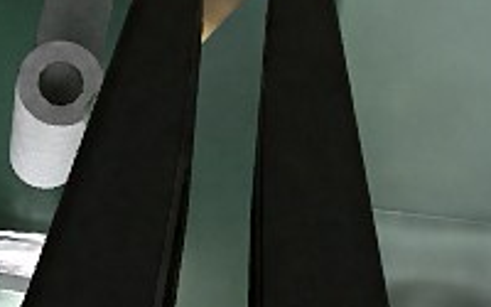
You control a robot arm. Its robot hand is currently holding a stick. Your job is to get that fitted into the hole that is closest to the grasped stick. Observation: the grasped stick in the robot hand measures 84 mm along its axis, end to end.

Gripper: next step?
Swing the stick's back end 3.6° left, pivoting on its leading end. Shift the stick 4.2 mm left and 6.5 mm up in the image. Then push it straight in.
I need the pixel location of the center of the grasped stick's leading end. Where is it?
[102, 116]
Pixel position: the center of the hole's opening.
[60, 83]
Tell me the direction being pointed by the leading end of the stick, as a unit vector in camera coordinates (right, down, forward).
[-0.12, 0.25, 0.96]
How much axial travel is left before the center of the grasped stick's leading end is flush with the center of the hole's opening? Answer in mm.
Can't tell exactly from nearly end-on: roughly 0 to 15 mm. A side view would help.
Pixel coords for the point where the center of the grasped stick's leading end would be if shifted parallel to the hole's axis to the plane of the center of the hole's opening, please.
[95, 136]
